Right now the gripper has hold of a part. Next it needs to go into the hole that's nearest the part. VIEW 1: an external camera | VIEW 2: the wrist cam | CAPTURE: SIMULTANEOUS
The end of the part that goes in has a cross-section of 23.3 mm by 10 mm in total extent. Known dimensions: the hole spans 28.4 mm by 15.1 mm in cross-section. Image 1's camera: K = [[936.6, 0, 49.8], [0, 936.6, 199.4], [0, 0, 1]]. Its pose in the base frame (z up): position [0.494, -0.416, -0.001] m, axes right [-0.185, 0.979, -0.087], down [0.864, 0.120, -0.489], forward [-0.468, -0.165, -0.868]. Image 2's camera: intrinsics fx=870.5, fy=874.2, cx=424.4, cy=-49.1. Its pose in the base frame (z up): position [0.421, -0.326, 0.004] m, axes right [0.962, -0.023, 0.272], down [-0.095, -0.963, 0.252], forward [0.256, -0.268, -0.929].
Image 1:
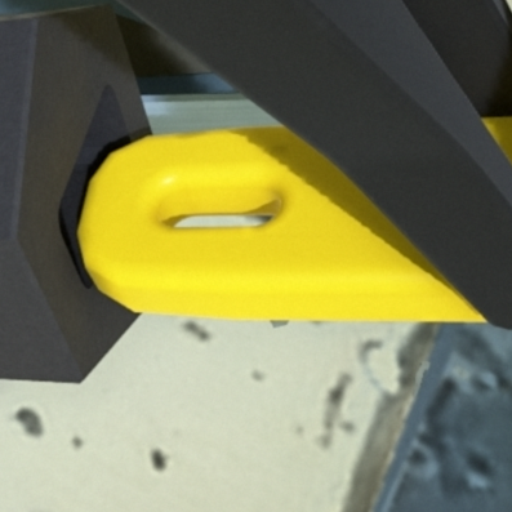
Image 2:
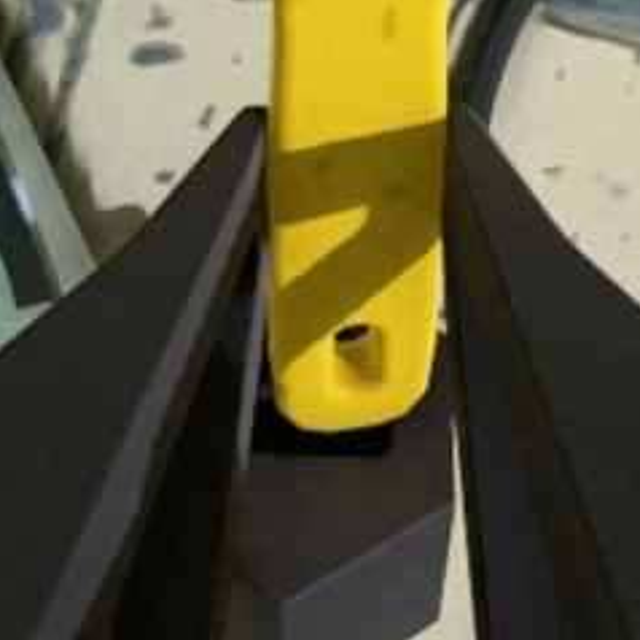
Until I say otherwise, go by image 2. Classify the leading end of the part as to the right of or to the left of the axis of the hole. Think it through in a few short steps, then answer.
Leading end at (350, 403), hole at (305, 406)
Gap along the axis ≈ 0.4 mm
Pushed straight in, it lands at (350, 404)
Its miss has a component of 44.6 px right
Scale that way ≈ 6.4 px/mm
Offset = 44.6 / 6.4 = 7.0 mm
Answer: Right
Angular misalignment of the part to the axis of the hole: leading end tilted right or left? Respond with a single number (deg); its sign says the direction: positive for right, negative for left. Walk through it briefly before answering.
Leading end at (350, 403)
50 mm back along its center line: (356, 174)
If it were straight, that would be at (355, 176)
The difference has a component of 1.1 px right
At about 7.86 px/mm, that's 1.1 / 7.86 = 0.1 mm
Its rear end leans asin(0.1 / 50) = 0° that way
Answer: 0
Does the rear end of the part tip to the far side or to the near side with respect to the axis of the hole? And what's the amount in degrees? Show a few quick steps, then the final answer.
If it were straight, the part would be seen about 31° from end-on
It's seen about 31° from end-on
Its rear end leans 31 - 31 = 0°
Answer: 0°
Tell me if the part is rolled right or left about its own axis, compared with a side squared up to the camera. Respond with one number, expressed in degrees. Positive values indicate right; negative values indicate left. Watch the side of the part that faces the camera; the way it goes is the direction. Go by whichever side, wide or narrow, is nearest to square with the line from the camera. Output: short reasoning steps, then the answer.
Across its leading end, its midline runs from (303, 409) to (396, 396)
Square to the camera, that would run from (303, 403) to (396, 402)
So it's rolled about 8° right
Answer: +8
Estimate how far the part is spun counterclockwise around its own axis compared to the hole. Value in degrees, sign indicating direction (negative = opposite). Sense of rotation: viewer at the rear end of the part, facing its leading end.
+11
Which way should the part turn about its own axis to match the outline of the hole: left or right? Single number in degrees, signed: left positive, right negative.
+11
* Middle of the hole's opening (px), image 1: (99, 183)
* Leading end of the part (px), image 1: (90, 222)
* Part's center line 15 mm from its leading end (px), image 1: (202, 221)
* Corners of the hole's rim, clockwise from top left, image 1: (109, 75), (135, 154), (88, 299), (53, 218)
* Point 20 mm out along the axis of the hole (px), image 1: (246, 177)
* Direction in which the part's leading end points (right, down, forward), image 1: [-0.91, 0.02, 0.41]
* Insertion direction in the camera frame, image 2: [-0.06, 0.85, 0.53]
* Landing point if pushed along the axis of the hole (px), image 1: (87, 222)
